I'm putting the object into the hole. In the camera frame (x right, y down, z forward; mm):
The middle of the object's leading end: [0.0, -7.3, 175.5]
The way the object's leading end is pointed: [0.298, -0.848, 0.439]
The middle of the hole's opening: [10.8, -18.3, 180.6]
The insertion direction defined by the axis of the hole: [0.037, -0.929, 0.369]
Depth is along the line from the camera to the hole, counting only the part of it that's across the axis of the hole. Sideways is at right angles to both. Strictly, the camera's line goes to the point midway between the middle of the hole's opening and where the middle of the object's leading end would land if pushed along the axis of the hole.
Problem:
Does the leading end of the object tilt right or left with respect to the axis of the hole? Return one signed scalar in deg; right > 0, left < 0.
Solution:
+15.1
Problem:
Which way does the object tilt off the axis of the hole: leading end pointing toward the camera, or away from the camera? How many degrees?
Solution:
away, 5.9°
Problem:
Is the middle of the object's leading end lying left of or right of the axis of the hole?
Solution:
left
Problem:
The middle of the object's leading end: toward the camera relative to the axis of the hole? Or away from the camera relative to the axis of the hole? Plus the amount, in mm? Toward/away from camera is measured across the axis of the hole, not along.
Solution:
toward, 0.8 mm
